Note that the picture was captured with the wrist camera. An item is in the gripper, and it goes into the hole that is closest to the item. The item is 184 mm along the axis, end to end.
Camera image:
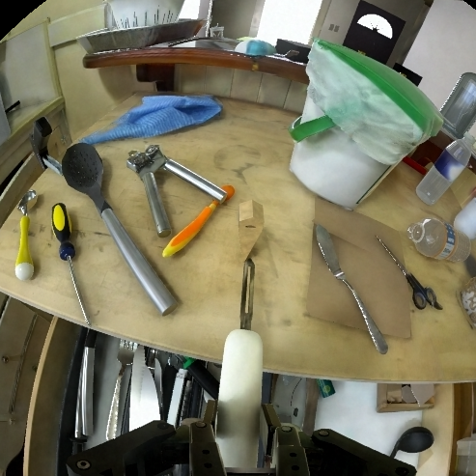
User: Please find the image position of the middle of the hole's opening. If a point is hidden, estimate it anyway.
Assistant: [251, 226]

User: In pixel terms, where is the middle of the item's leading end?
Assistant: [250, 258]

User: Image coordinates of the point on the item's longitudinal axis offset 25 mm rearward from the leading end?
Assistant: [247, 281]

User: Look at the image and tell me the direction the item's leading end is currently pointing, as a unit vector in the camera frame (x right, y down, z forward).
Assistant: [0.06, -0.85, 0.52]

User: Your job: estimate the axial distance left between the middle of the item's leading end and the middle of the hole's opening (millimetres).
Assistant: 33.4 mm

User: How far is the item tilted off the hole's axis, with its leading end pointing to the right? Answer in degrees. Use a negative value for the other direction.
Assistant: 6

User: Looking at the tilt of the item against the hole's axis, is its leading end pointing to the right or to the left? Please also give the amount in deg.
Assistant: Right, 6°

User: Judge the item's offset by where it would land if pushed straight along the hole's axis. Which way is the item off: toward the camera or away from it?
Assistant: Away from the camera, 4.5 mm.

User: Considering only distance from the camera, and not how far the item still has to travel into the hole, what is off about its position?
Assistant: It is too far from the camera

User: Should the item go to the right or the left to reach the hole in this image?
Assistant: The right

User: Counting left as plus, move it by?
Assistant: -2.1 mm

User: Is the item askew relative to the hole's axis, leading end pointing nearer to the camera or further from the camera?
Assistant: Further

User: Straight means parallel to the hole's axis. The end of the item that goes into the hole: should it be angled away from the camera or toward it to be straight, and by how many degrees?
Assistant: Toward the camera, 5°
